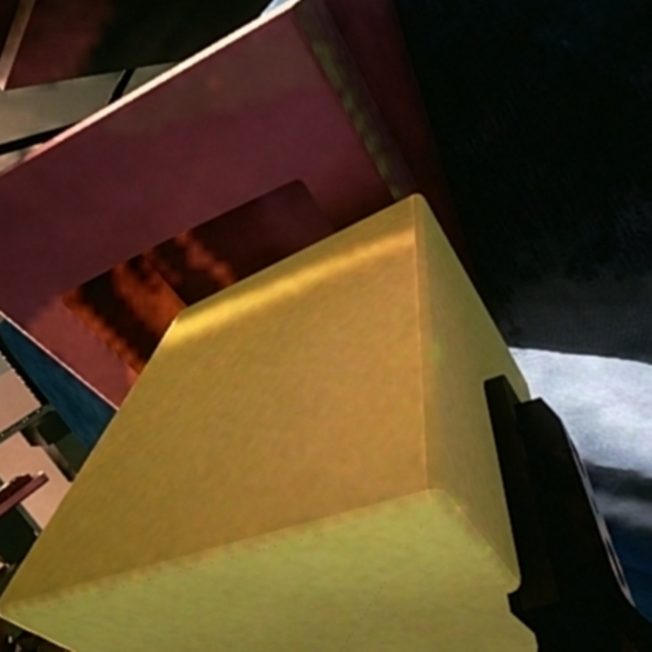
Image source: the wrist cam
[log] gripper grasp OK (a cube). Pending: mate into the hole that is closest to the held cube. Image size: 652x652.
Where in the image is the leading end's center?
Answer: [360, 352]

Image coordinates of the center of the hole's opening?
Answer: [255, 342]

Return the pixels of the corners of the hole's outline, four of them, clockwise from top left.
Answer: [48, 299], [298, 174], [430, 379], [225, 456]

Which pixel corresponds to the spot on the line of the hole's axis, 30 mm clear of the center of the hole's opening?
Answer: [230, 433]

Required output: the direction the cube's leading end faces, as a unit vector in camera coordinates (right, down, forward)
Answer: [0.01, -0.54, 0.84]

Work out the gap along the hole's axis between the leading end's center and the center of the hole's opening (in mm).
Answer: 2.5 mm

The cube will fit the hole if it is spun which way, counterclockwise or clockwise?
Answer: clockwise

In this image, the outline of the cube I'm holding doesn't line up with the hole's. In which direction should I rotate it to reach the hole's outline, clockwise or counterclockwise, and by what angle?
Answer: Clockwise, 2°.

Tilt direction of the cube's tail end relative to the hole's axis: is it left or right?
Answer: Left

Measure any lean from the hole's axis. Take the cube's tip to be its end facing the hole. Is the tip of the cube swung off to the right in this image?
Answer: Yes.

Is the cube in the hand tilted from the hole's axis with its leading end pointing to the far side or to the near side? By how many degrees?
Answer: Near side, 1 degree
